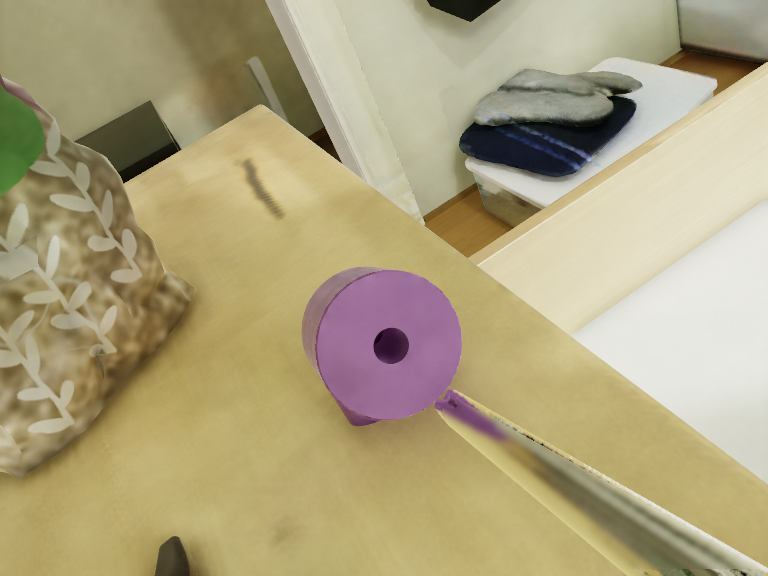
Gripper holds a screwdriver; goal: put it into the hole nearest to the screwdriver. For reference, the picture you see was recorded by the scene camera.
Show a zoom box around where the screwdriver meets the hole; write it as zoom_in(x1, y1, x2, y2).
zoom_in(320, 280, 540, 500)
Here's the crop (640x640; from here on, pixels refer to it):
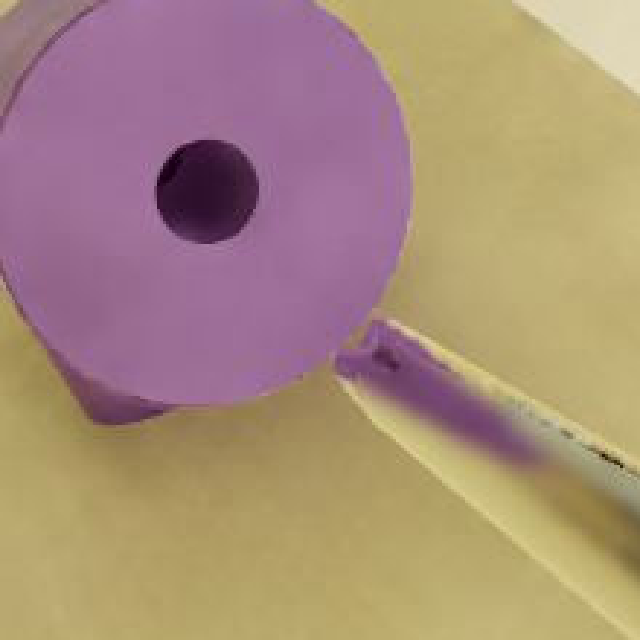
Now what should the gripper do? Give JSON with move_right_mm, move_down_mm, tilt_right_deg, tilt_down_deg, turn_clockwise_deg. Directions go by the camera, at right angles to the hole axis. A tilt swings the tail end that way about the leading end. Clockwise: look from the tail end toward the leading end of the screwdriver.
{"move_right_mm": -4.5, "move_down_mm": -7.4, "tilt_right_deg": 6, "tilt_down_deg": 5, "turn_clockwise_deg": 0}
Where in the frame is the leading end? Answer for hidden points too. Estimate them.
(365, 356)
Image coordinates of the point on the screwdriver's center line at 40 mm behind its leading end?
(559, 490)
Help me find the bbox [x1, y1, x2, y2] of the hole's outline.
[155, 138, 258, 244]
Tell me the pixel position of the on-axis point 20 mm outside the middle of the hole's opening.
(278, 234)
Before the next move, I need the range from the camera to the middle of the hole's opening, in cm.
14.9 cm
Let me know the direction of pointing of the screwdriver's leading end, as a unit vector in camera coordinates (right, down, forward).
[-0.12, 0.02, 0.99]
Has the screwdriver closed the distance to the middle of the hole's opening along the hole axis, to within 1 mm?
No
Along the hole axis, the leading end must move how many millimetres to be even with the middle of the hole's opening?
25.3 mm
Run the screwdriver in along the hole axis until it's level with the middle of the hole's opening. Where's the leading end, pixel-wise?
(262, 282)
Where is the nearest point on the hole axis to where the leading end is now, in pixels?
(300, 247)
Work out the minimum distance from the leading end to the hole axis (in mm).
8.6 mm
